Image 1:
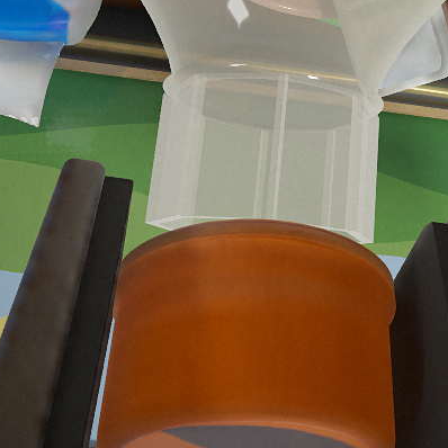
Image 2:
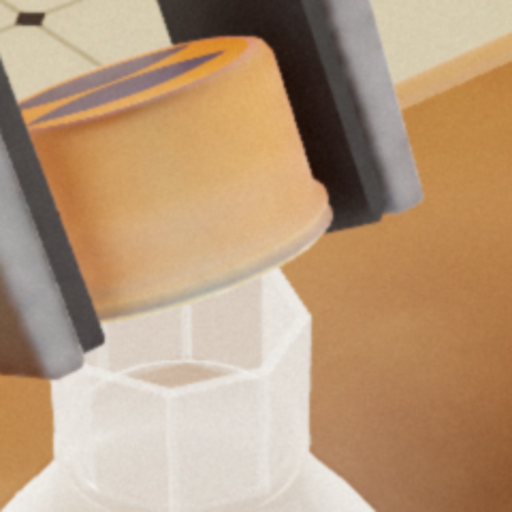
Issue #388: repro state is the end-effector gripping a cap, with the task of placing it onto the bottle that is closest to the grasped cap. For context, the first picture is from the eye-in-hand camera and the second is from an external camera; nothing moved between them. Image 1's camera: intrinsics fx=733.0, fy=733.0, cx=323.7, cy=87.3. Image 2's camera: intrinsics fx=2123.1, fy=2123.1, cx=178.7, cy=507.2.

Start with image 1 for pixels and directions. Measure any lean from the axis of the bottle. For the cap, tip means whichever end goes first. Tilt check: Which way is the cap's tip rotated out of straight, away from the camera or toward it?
The tip is rotated 24° away from the camera.

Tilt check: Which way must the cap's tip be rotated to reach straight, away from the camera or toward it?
The tip must be rotated 24° toward the camera.

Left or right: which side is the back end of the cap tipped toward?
Right

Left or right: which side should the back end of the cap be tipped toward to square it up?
Left

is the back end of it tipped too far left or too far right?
right
